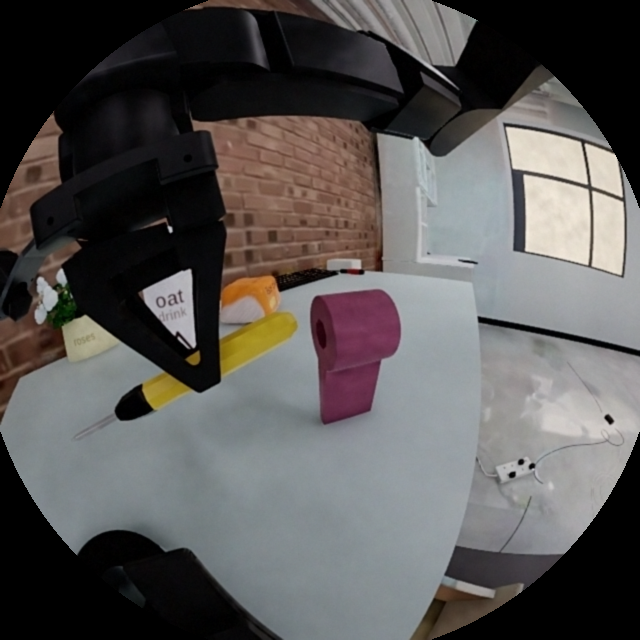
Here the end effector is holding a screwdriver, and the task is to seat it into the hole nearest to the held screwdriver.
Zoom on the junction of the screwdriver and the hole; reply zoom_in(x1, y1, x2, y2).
zoom_in(200, 250, 350, 400)
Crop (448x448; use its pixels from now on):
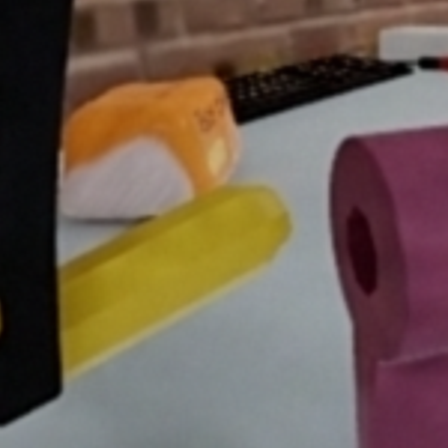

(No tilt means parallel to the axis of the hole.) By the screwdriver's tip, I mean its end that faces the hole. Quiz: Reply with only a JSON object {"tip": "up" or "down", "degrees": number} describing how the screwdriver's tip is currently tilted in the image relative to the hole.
{"tip": "up", "degrees": 18.2}

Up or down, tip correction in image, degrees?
Down 18.2°

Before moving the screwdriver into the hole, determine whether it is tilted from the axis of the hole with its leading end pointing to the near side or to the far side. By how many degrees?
9.9° to the far side

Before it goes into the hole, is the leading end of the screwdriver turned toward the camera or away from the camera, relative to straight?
away
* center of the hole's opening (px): [361, 251]
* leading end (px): [277, 210]
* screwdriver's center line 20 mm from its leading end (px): [191, 255]
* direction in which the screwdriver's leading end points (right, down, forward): [0.79, -0.43, 0.44]
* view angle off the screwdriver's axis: 69.9°
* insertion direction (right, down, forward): [0.94, -0.14, 0.29]
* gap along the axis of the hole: 17.7 mm
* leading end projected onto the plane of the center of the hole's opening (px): [359, 198]
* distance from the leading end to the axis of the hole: 12.0 mm
